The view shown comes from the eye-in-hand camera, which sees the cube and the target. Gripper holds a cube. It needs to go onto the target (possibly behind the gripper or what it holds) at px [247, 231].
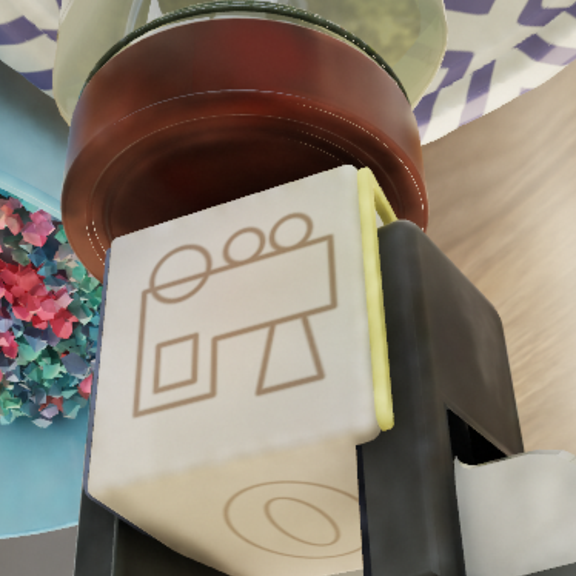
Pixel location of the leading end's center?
(290, 278)
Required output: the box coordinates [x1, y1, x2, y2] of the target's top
[59, 92, 429, 334]
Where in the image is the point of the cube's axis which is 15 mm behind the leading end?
(293, 391)
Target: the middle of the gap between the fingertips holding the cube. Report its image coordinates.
(295, 329)
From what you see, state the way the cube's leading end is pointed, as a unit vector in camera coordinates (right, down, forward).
[-0.05, -0.84, 0.55]
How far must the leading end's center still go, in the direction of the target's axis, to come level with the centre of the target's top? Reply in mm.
8.9 mm
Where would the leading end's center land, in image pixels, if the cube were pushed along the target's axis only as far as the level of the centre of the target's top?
(289, 219)
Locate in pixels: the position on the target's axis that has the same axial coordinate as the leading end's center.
(246, 290)
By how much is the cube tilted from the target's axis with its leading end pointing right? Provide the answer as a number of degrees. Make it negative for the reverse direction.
-1
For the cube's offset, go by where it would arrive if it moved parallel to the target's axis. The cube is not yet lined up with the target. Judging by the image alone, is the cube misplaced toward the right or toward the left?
Toward the right
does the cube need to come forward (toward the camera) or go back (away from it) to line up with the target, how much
back, 2.4 mm
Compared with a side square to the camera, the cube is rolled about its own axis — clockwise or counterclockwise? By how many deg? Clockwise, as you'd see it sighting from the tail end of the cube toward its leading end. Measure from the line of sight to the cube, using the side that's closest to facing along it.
23 deg counterclockwise
